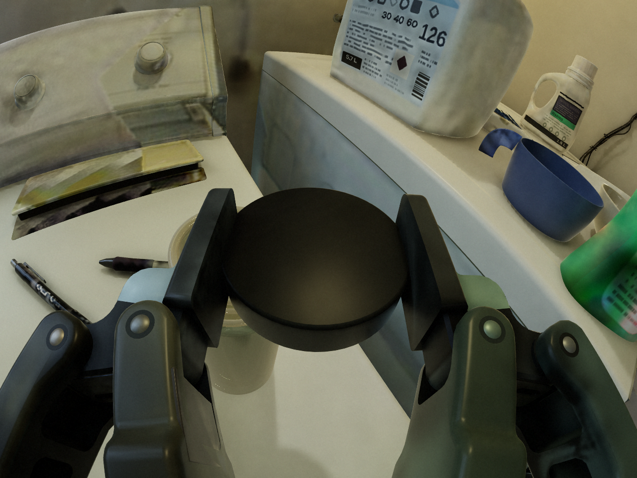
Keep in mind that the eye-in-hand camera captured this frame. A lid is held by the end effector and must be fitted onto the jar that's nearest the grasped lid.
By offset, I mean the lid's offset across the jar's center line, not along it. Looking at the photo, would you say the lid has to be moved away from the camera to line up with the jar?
Yes
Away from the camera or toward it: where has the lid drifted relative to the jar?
Toward it
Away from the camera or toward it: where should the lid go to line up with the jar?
Away from it
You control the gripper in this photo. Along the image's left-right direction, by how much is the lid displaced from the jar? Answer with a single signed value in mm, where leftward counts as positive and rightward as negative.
-26.8 mm
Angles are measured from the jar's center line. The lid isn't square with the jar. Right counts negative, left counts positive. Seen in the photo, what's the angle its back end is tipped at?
8°
